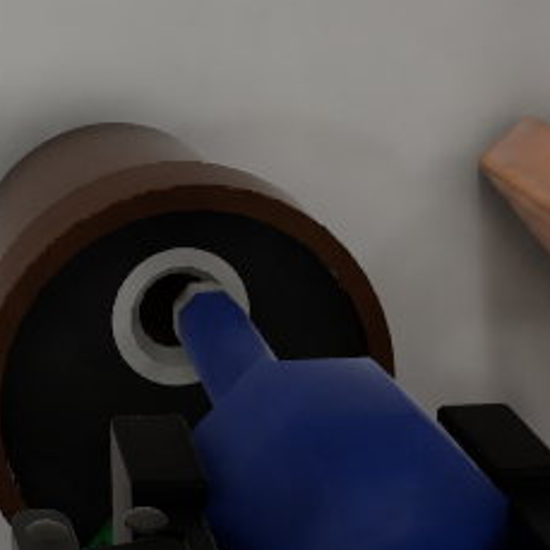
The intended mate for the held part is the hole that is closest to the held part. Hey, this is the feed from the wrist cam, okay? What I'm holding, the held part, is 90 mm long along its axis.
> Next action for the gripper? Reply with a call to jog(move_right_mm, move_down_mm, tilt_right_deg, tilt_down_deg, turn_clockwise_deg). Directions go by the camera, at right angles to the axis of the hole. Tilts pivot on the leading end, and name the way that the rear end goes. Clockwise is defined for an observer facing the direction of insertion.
jog(-2.9, 1.7, 5, 6, 0)
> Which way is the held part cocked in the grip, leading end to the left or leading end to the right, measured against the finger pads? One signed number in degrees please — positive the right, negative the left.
0
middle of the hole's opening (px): [181, 316]
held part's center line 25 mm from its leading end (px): [237, 369]
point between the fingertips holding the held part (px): [319, 498]
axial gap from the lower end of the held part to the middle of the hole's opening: 1.6 mm
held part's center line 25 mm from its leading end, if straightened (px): [253, 386]
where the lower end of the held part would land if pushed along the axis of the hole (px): [199, 305]
